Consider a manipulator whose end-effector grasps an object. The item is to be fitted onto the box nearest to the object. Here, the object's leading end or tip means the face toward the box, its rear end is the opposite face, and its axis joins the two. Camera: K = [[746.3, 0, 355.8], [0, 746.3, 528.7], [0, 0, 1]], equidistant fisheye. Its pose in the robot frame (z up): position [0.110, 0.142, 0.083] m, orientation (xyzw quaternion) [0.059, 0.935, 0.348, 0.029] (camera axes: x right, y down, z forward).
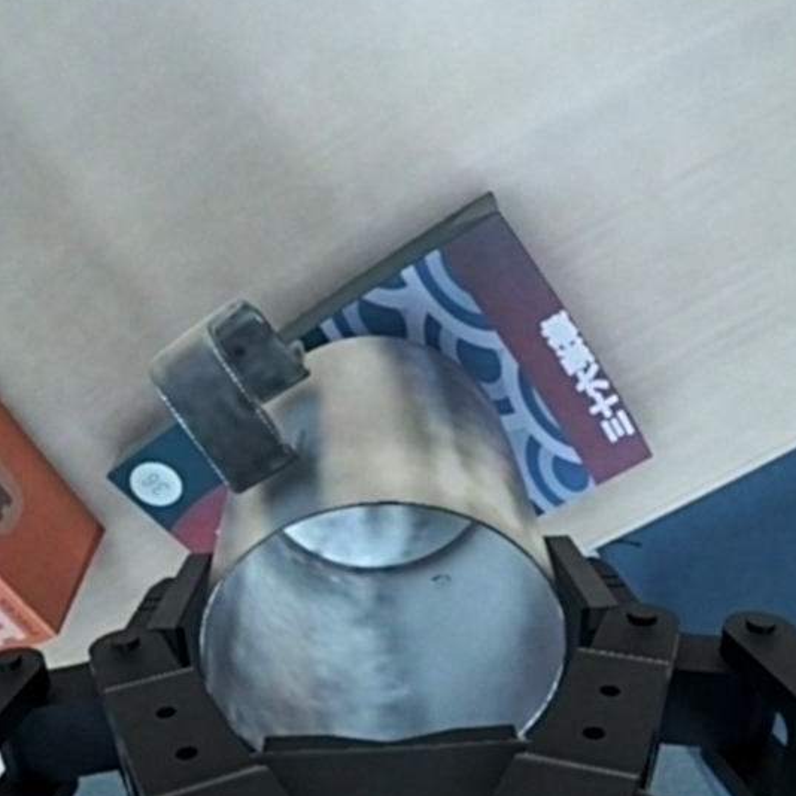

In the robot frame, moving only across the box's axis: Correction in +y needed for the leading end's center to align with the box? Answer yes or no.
Yes
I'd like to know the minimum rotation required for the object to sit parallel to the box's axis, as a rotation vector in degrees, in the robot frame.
[-11, 2, 0]
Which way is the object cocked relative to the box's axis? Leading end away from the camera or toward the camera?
Away
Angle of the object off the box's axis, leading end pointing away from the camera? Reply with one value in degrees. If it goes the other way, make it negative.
11
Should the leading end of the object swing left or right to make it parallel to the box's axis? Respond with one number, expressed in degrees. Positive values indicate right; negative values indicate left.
1
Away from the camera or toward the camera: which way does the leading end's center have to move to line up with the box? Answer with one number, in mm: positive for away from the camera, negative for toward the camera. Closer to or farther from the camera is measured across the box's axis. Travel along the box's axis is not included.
18.9
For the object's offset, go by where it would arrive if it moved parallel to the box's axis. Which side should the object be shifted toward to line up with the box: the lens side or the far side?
the far side
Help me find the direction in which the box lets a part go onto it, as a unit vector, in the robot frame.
[0.00, 0.00, -1.00]
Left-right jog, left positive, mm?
-0.9 mm
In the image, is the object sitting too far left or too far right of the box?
Left
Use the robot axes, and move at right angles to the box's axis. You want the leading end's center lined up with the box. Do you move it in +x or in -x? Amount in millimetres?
1.1 mm +x
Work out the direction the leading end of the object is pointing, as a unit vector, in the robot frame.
[0.04, 0.19, -0.98]
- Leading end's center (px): [374, 462]
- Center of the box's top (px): [377, 465]
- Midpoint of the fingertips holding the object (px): [381, 589]
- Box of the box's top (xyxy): [103, 203, 654, 641]
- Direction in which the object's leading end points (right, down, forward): [0.00, -0.50, 0.87]
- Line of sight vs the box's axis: 36°
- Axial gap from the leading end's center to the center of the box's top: 24.9 mm
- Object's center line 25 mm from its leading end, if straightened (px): [375, 525]
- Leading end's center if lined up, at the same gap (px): [378, 518]
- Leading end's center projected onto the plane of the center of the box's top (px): [373, 411]
